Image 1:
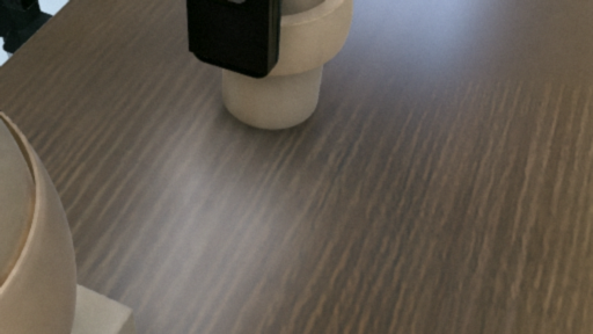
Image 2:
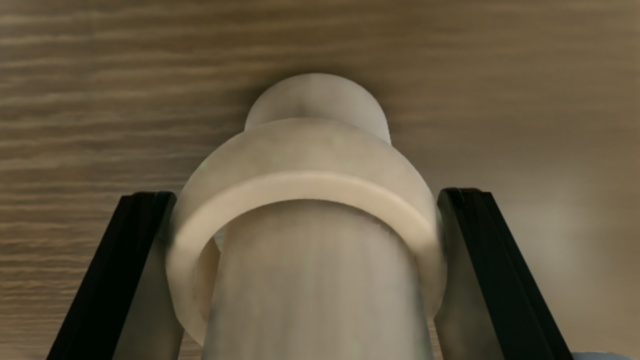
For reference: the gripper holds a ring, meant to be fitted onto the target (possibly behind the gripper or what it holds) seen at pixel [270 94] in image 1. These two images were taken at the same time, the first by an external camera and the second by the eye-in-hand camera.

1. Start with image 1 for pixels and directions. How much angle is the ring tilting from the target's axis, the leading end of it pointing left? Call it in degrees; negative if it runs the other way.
-5

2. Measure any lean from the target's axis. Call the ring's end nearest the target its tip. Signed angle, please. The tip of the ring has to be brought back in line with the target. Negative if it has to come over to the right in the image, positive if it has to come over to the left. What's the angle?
5°

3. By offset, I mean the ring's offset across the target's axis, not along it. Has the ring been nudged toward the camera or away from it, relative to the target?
Toward it

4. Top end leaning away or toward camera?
away

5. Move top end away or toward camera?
toward
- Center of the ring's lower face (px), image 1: (274, 31)
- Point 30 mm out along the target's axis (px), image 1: (277, 14)
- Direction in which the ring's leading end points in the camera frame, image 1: [0.00, 0.69, 0.72]
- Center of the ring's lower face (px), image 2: (306, 224)
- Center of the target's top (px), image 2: (316, 138)
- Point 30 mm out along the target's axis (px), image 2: (317, 242)
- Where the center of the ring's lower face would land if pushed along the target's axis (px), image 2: (308, 139)
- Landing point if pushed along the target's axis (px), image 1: (268, 98)

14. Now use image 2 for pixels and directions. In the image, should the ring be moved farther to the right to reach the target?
Yes

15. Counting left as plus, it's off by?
1.7 mm
